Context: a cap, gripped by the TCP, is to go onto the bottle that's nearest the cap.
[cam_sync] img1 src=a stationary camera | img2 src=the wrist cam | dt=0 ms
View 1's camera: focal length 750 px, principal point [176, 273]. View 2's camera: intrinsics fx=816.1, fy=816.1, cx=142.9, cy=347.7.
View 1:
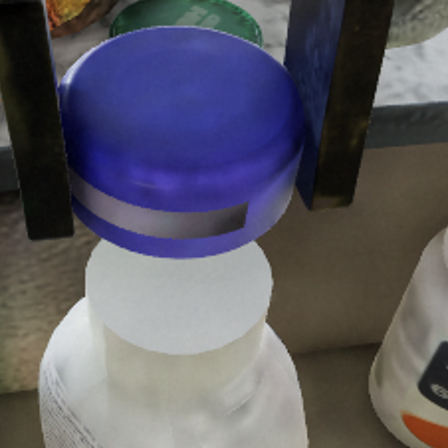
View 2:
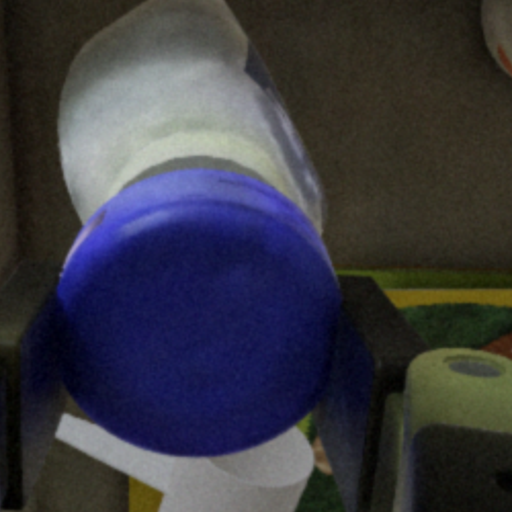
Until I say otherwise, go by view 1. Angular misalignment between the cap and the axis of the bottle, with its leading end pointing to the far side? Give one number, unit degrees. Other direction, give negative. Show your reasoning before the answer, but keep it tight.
If it were straight, the cap would be seen about 46° from end-on
It's seen about 46° from end-on
Its back end leans 46 - 46 = 0°
So: 0
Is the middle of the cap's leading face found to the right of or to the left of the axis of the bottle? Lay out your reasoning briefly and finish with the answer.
Leading end at [178, 172], bottle at [178, 275]
Gap along the axis ≈ 24.0 mm
Pushed straight on, it lands at [174, 261]
Its miss has a component of 5.7 px left
Scale that way ≈ 5.11 px/mm
Offset = 5.7 / 5.11 = 1.1 mm
So: left
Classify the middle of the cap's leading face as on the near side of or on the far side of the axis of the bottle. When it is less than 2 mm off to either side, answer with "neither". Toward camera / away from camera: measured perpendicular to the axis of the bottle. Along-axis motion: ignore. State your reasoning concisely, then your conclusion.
View 1: leading end at [178, 172], bottle at [178, 275]
View 2: leading end at [196, 293], bottle at [196, 254]
Let g be the gap along the axis, d the offset away from view 1's camera, and s the offset to the right in view 1
s ≈ -1.1 mm
In view 1 it looks 17.7 mm out along the axis: 0.62 g + 0.78 d = 17.7
In view 2 it looks 5.8 mm out along the axis: 0.39 g - 0.89 d + 0.25 s = 5.8
Solving: g = 23.9 mm, d = 3.7 mm
So: far side
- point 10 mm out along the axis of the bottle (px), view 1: [180, 242]
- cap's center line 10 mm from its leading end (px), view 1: [180, 128]
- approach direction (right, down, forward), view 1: [-0.03, 0.62, 0.78]
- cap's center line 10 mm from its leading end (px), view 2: [196, 325]
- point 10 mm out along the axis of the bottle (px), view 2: [196, 277]
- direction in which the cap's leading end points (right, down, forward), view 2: [0.05, -0.50, 0.87]
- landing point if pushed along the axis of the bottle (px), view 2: [195, 235]
